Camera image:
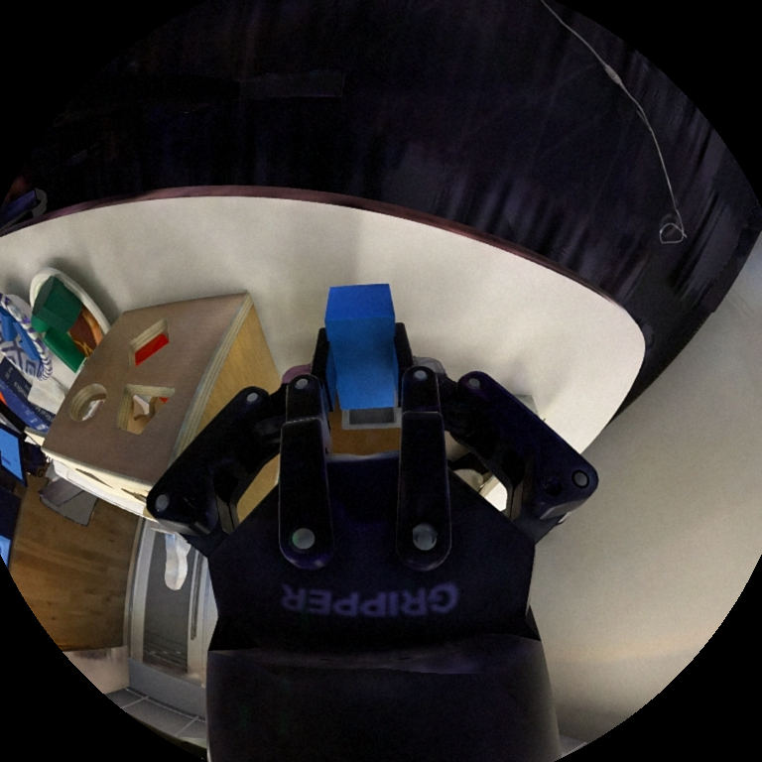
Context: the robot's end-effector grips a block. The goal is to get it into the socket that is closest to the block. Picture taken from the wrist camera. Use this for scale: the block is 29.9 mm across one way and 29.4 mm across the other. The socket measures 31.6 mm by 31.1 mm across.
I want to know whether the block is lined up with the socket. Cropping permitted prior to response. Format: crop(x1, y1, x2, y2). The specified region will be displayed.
crop(280, 290, 470, 480)
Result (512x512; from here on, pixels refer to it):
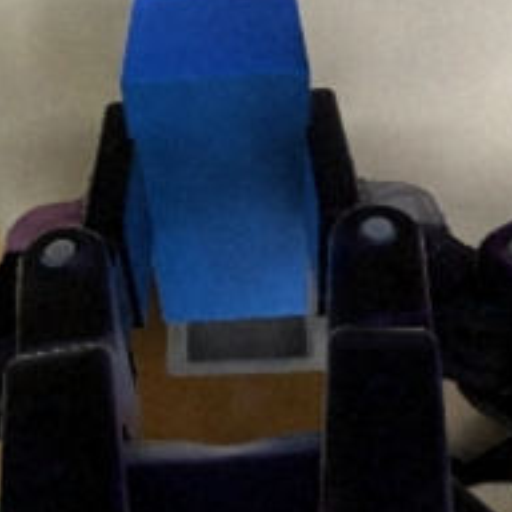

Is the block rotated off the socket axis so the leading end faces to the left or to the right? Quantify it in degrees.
1° right

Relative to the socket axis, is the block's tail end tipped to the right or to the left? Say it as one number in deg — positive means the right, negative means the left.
-1

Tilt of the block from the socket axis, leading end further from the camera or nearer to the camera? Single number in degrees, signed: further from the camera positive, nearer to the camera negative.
-16

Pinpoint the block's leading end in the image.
(233, 266)

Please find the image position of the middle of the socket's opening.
(245, 298)

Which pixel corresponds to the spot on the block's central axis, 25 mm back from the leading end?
(226, 180)

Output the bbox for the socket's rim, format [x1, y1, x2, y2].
[180, 238, 314, 362]

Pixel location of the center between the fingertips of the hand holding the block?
(222, 136)

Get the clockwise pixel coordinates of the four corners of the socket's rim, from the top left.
(180, 242), (305, 238), (314, 357), (180, 362)

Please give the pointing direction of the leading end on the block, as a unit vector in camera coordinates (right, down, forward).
[0.02, 0.69, 0.73]

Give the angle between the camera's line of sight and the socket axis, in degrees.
24

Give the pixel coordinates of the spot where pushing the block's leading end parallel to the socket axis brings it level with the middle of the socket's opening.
(235, 300)

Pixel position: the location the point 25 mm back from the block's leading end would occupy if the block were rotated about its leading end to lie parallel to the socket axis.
(229, 208)

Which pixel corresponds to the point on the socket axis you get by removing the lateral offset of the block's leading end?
(243, 264)
